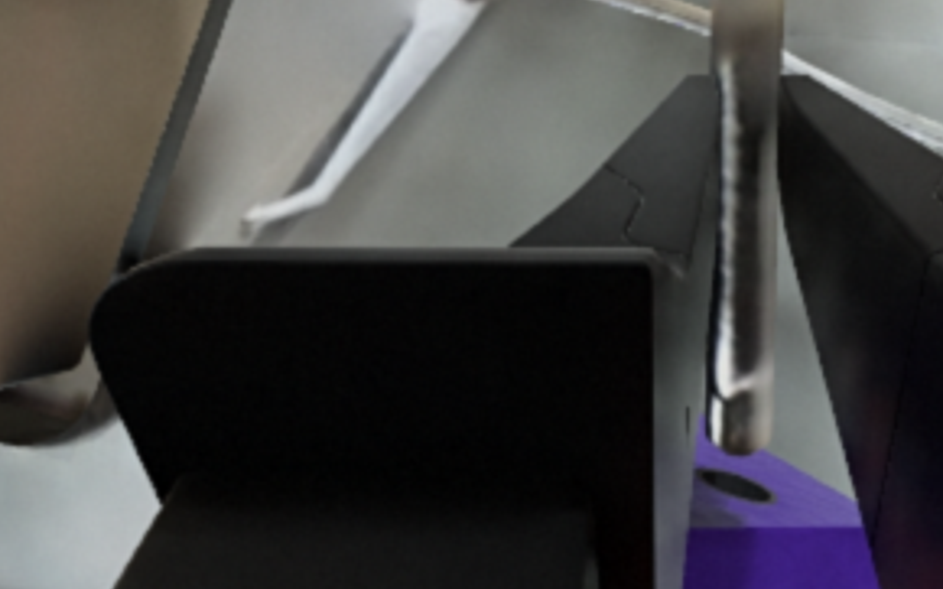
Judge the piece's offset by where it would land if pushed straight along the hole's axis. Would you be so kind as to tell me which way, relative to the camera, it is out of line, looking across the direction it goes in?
Toward the camera

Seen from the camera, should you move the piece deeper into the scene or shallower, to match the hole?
Deeper

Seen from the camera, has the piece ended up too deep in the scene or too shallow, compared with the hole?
Too shallow

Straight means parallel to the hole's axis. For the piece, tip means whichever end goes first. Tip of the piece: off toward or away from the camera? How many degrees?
Away, 21°

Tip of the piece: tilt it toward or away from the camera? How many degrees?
Toward, 21°

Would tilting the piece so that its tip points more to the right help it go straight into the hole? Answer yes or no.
no

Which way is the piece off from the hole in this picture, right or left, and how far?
Left, 1.2 mm

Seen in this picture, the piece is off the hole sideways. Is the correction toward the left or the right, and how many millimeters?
Toward the right, 1.2 mm

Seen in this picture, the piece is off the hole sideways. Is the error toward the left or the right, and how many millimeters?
Toward the left, 1.2 mm
